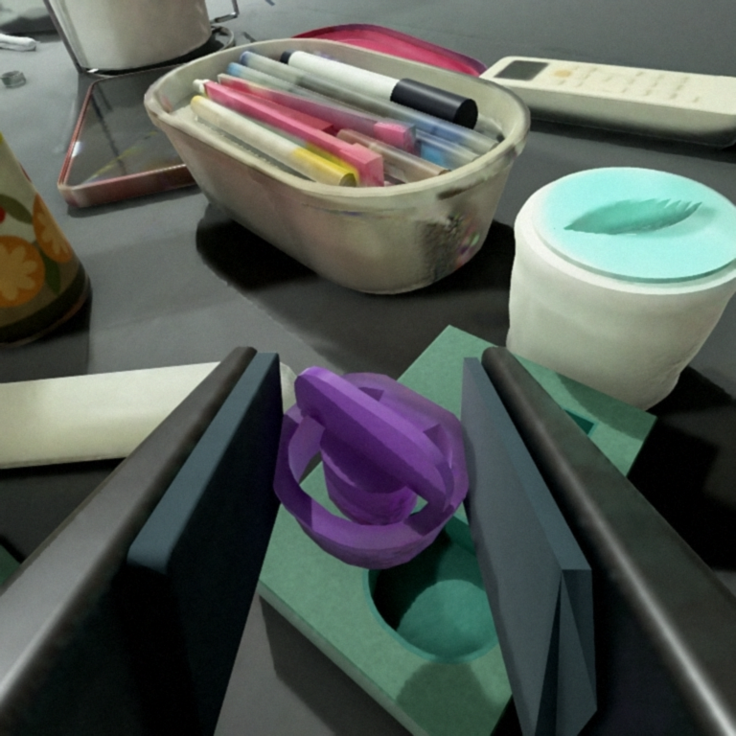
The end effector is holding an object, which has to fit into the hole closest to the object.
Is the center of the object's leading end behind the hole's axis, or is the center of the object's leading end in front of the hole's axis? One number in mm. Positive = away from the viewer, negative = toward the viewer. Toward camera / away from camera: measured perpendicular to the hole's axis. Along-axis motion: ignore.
1.6

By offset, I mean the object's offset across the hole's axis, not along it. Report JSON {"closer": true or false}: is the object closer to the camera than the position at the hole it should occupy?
{"closer": false}

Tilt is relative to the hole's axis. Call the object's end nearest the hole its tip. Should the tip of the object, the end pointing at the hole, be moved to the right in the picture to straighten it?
Yes

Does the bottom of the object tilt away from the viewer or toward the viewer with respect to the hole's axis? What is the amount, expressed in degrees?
0 deg

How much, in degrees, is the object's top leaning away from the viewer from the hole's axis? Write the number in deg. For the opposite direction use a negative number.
0
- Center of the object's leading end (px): (370,488)
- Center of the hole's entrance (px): (440,576)
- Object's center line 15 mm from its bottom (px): (369,435)
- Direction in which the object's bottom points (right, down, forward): [0.01, 0.66, 0.75]
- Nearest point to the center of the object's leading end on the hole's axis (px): (444,493)
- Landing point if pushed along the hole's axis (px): (385,570)
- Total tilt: 4 deg
